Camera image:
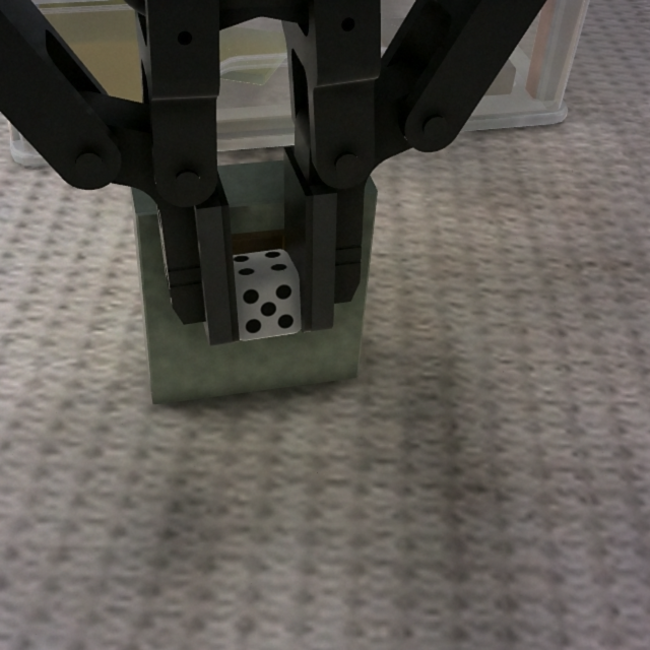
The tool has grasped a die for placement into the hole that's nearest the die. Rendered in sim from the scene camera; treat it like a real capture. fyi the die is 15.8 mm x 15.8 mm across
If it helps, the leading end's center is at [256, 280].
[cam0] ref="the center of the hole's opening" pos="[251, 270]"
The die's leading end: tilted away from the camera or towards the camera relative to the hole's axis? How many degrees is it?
Away, 14°
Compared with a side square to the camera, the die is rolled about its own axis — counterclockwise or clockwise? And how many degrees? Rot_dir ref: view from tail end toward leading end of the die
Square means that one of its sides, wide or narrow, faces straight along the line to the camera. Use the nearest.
Clockwise, 17°
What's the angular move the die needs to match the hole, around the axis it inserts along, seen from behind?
2 degrees clockwise
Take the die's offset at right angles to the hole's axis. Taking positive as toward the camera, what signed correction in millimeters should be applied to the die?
-4 mm
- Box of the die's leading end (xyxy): [221, 246, 289, 313]
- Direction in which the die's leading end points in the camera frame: [-0.23, -0.45, 0.86]
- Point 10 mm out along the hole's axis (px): [258, 295]
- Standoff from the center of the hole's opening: 9 mm
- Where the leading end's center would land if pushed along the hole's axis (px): [249, 256]
